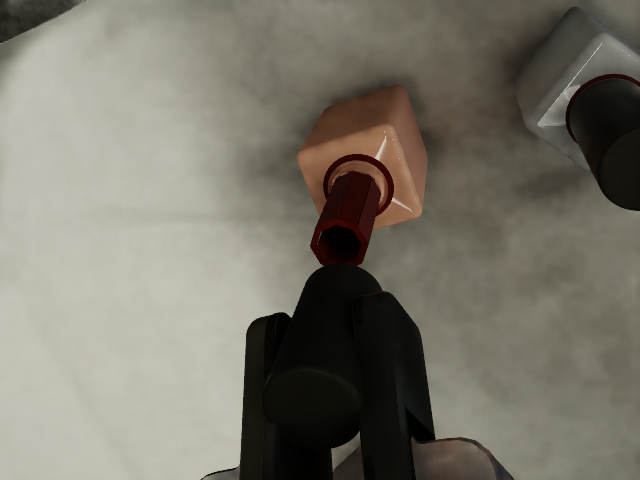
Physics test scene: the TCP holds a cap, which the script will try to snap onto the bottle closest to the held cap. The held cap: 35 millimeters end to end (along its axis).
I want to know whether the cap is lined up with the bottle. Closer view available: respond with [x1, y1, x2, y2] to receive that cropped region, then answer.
[180, 160, 470, 450]
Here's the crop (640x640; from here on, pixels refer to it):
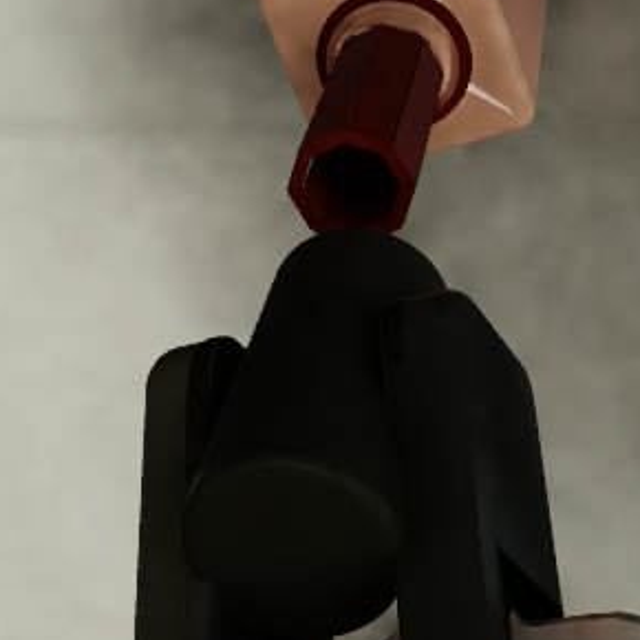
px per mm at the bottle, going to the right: 10.3
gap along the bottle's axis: 10 mm
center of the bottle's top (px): (351, 188)
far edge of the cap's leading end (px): (338, 377)
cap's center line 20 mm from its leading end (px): (324, 433)

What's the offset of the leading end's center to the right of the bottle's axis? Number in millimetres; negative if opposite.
4

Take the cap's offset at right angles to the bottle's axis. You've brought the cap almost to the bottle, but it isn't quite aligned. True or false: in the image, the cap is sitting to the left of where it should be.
False
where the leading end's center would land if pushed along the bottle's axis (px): (376, 250)

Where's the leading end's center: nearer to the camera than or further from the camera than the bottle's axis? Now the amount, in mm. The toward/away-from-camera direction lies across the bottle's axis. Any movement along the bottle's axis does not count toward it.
6 mm further

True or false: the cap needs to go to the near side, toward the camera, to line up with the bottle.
True
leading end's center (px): (361, 306)
